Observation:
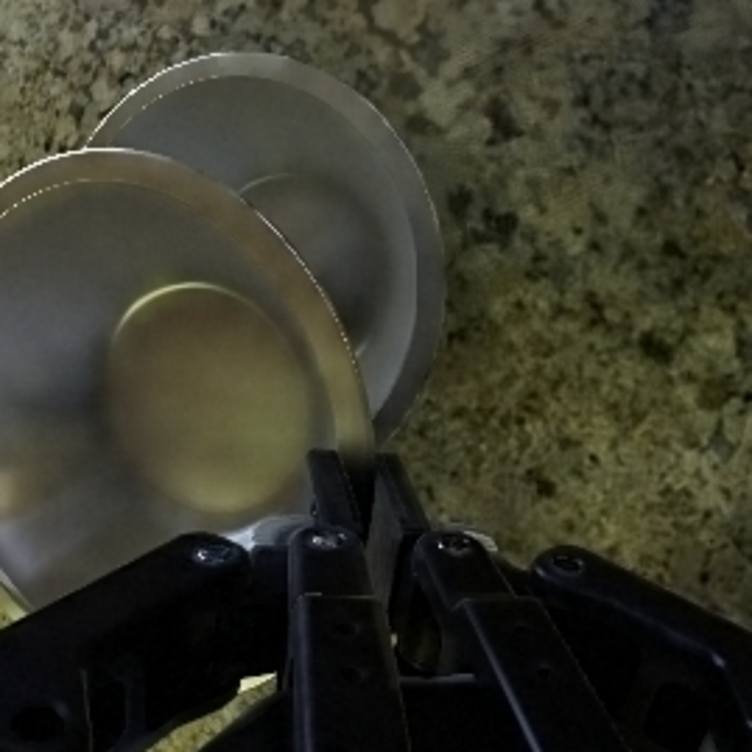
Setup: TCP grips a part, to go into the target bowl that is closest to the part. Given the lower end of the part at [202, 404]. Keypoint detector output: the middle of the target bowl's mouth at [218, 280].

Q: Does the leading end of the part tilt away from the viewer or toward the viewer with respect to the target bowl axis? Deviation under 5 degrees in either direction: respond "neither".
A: neither
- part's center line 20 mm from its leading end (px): [163, 419]
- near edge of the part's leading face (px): [318, 387]
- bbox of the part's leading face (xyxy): [102, 274, 321, 526]
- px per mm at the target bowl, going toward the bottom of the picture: 3.3
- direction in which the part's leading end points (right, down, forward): [0.50, -0.17, 0.85]
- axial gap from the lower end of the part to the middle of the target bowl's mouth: 1.68 cm
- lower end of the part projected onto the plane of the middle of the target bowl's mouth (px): [232, 395]
